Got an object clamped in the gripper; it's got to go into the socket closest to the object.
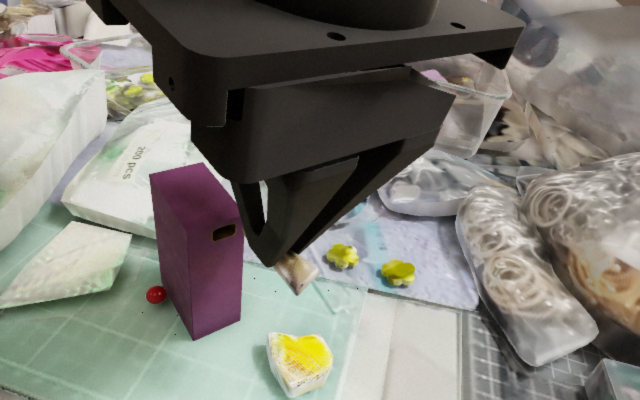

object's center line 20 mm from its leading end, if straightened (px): [270, 257]

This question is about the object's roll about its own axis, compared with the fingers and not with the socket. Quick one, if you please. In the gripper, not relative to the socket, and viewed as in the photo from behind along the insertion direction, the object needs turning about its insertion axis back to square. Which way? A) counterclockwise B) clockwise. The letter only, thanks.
B

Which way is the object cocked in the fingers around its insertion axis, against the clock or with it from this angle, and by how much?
Against the clock, 14°

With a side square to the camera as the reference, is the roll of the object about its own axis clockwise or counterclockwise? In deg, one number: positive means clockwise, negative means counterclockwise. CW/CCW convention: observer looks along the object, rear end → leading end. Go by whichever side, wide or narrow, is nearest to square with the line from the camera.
+23

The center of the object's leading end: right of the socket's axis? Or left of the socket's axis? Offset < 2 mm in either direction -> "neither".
right

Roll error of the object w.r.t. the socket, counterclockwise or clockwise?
counterclockwise

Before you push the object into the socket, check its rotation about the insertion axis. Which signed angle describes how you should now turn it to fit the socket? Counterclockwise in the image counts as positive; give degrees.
-13°
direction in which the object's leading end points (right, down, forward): [-0.64, -0.45, 0.63]
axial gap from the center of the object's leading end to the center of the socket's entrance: 0.49 cm
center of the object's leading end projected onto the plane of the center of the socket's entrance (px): [241, 221]

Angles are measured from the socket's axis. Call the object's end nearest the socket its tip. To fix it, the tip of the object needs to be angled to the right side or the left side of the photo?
It needs to be angled to the right side.
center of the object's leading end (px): [247, 227]
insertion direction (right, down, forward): [-0.57, -0.56, 0.60]

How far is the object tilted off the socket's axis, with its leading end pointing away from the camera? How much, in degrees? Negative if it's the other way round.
+4
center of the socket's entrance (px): [224, 232]
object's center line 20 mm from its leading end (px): [273, 251]
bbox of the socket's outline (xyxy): [212, 224, 235, 240]
